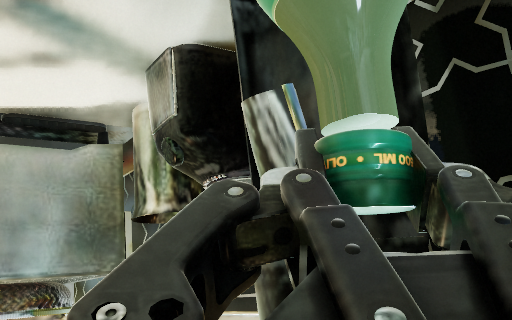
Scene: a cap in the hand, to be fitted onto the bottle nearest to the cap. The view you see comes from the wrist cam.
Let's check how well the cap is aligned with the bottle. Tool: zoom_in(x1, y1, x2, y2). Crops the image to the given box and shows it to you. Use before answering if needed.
zoom_in(280, 60, 430, 210)
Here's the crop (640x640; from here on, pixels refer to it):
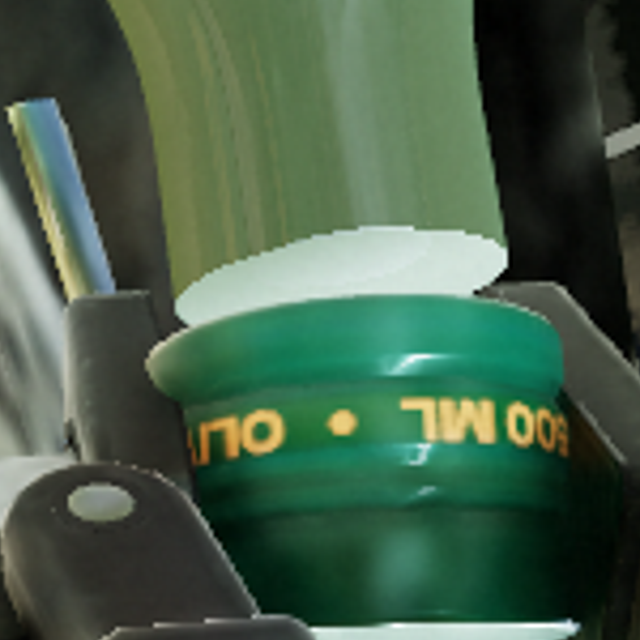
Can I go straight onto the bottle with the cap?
Not yet. Tilt the cap's rear end 4° to the right, pivoting on its leading end. Then guide it straight on.
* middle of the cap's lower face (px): x=346, y=342
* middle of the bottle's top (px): x=339, y=286
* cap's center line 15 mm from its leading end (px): x=360, y=536
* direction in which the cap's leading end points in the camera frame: [-0.02, -0.98, 0.20]
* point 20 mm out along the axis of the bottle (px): x=377, y=540
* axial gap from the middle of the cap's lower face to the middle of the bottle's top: 4.4 mm
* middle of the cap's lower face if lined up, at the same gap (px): x=347, y=341
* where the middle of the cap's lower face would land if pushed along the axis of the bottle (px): x=338, y=287
